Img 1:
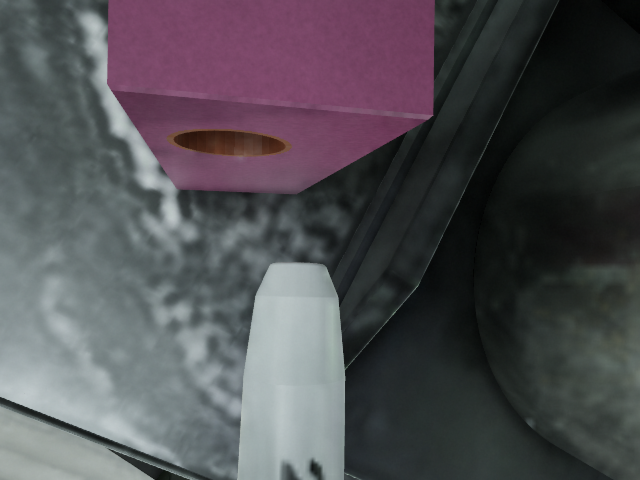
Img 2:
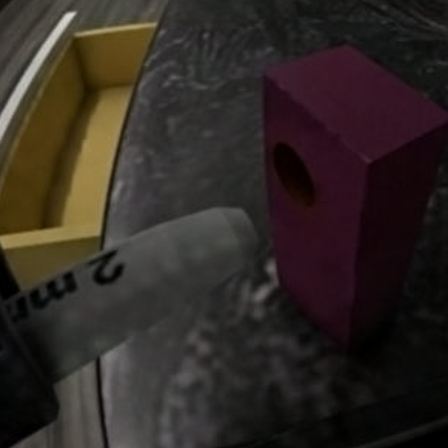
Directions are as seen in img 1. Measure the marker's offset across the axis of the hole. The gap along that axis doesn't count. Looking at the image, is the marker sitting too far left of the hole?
No

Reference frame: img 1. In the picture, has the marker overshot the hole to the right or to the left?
It has overshot to the right.

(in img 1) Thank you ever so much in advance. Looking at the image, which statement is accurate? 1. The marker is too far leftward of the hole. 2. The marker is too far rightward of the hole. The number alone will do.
2

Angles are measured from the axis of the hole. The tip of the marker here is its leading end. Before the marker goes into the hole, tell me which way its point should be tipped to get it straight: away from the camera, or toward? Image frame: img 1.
Toward

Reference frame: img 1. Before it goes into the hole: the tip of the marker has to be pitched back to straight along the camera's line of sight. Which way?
Toward the lens

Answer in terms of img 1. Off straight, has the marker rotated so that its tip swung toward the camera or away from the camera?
Away from the camera

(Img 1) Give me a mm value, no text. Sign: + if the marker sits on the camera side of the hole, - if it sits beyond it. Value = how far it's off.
4.7

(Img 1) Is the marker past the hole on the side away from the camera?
No
